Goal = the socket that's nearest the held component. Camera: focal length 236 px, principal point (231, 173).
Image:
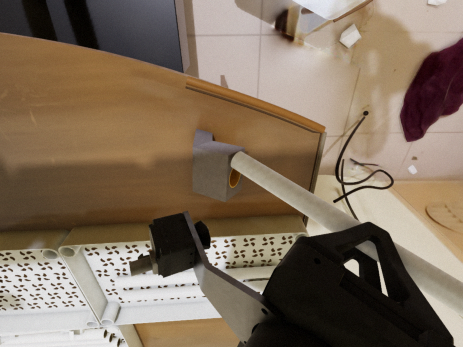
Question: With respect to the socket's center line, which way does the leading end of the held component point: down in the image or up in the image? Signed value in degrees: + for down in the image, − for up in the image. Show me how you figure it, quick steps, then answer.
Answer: Leading end at (236, 159)
50 mm back along its center line: (282, 187)
If it were straight, that would be at (289, 171)
The difference has a component of 17.3 px down in the image
At about 1.2 px/mm, that's 17.3 / 1.2 = 14.4 mm
Its tail end leans asin(14.4 / 50) = 17° that way, so its leading end points up in the image
Final answer: -17
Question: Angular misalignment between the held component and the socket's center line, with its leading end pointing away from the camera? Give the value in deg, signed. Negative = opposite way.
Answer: +3
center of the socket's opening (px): (235, 176)
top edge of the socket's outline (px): (237, 165)
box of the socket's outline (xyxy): [229, 165, 240, 186]
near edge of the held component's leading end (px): (232, 158)
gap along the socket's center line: 3.8 mm
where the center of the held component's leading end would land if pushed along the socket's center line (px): (233, 158)
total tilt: 17°
